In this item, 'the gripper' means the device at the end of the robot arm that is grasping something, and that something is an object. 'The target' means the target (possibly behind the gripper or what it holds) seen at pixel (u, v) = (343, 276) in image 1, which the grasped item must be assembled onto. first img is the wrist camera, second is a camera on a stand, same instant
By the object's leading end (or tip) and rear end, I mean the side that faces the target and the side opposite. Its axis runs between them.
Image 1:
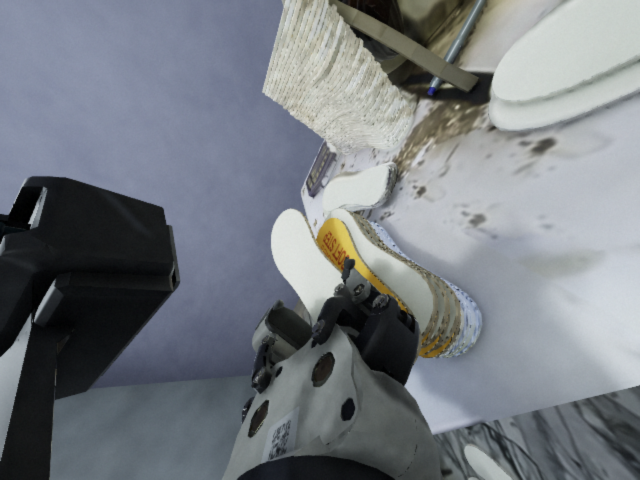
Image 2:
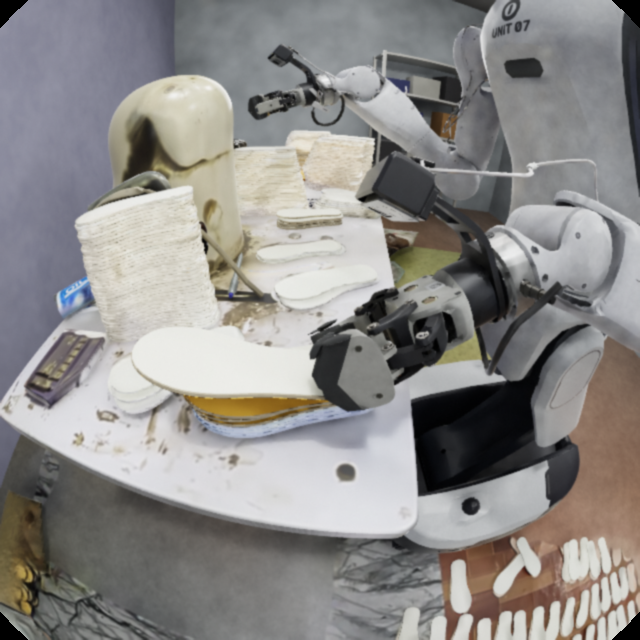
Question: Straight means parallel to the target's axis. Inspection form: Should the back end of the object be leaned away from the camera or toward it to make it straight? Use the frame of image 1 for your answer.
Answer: The back end should be leaned 16° away from the camera.

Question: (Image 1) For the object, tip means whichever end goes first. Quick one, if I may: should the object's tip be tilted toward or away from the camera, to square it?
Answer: Toward

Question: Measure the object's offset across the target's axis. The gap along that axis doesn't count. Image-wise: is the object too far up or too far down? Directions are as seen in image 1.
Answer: Too far up

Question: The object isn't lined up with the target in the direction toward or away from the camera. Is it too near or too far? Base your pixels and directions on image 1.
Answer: Too far
